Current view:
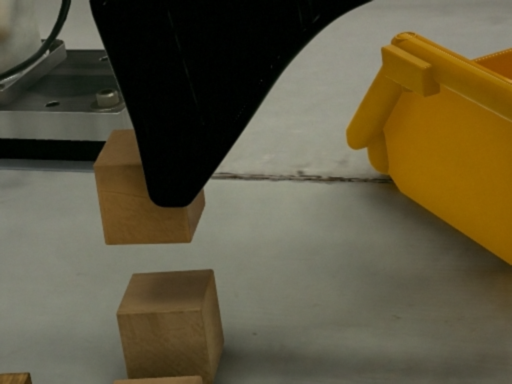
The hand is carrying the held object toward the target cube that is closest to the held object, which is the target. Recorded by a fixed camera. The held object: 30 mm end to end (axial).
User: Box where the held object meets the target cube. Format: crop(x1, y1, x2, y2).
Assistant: crop(70, 170, 240, 340)
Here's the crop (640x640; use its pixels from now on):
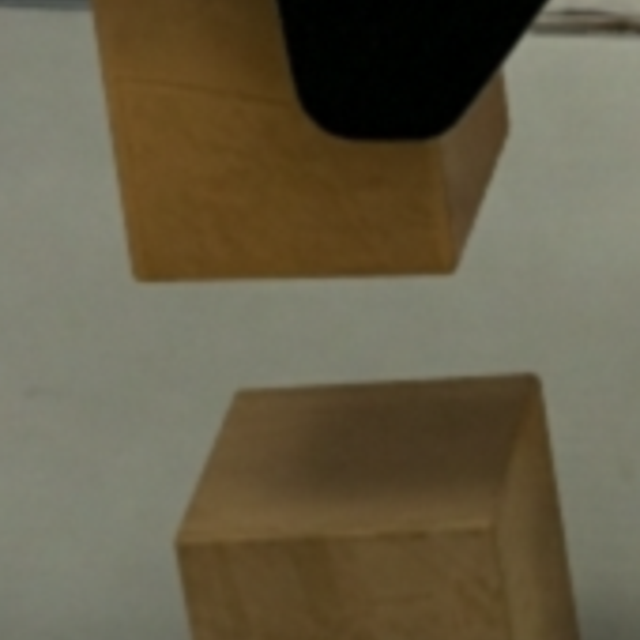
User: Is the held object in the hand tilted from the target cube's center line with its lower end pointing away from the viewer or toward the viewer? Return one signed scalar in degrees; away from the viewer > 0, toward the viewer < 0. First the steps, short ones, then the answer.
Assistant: If it were straight, the held object would be seen about 66° from end-on
It's seen about 64° from end-on
Its tail end leans 66 - 64 = 2° toward the viewer, so its lower end points away from the viewer
So: 2
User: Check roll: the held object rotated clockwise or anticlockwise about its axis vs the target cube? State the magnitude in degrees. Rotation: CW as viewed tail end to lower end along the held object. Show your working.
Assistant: Across its lower end, its midline runs from (167, 212) to (485, 204)
Matched to the target cube, that would run from (166, 213) to (486, 202)
So it's rolled about 1° clockwise
So: Clockwise, 1°
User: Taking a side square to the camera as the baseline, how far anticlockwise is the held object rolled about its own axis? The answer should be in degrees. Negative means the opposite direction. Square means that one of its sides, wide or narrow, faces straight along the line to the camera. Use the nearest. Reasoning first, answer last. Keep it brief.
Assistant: Across its lower end, its midline runs from (167, 212) to (485, 204)
Square to the camera, that would run from (163, 230) to (487, 185)
So it's rolled about 15° clockwise
So: -15
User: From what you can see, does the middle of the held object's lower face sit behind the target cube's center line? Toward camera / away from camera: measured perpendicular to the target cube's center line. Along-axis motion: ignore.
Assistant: Yes
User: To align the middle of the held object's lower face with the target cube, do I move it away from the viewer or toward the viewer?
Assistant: Toward
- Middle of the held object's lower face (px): (325, 208)
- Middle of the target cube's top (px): (359, 451)
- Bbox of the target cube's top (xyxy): [168, 367, 543, 538]
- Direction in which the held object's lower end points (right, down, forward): [0.10, 0.90, 0.42]
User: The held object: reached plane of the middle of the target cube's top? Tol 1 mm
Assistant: No
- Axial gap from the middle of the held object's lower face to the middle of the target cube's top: 23.2 mm
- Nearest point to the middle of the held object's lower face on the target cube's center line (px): (321, 224)
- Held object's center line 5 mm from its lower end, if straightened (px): (317, 158)
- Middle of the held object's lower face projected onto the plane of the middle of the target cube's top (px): (363, 434)
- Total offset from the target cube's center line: 3.5 mm
